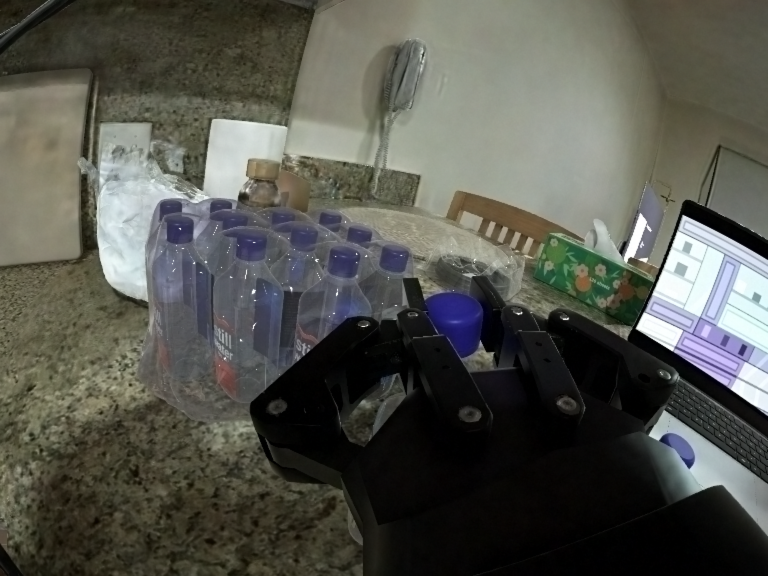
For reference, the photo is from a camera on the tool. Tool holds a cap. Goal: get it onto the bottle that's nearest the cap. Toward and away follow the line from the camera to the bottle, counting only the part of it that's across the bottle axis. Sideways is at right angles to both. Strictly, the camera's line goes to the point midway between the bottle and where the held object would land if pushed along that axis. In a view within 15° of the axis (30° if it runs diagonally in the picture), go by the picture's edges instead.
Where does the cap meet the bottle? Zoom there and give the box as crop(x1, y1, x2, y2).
crop(350, 300, 490, 440)
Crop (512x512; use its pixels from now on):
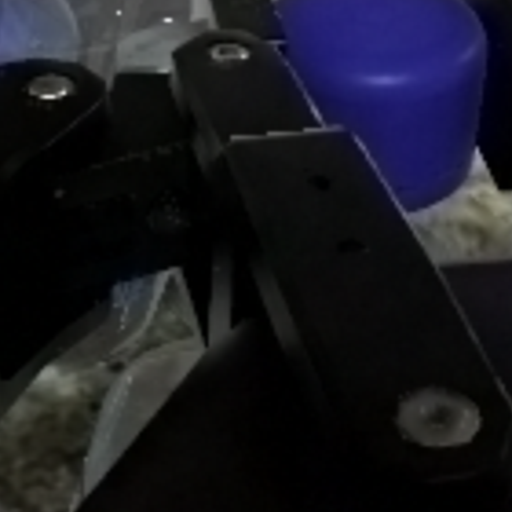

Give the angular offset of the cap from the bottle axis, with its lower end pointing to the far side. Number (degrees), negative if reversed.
+8

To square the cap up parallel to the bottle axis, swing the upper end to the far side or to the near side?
Far side

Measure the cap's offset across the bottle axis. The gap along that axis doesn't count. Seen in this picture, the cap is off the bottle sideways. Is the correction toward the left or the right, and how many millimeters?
Toward the right, 7.9 mm

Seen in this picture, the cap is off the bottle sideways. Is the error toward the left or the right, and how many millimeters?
Toward the left, 7.9 mm

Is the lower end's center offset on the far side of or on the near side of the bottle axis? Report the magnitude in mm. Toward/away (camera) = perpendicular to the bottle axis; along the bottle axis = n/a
7.7 mm to the near side

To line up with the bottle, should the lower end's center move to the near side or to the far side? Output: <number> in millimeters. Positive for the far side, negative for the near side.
+7.7

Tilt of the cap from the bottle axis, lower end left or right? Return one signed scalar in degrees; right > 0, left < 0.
+13

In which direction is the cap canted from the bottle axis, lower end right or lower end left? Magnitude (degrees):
13 degrees right

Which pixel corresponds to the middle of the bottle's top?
(387, 247)

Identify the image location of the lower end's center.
(364, 150)

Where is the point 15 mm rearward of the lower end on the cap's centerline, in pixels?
(371, 53)

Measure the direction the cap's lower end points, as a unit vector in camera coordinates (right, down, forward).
[0.04, 0.90, 0.44]

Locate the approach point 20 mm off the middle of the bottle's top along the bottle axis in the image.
(434, 131)

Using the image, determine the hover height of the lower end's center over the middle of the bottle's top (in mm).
17.7

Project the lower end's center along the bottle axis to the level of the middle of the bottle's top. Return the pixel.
(324, 254)
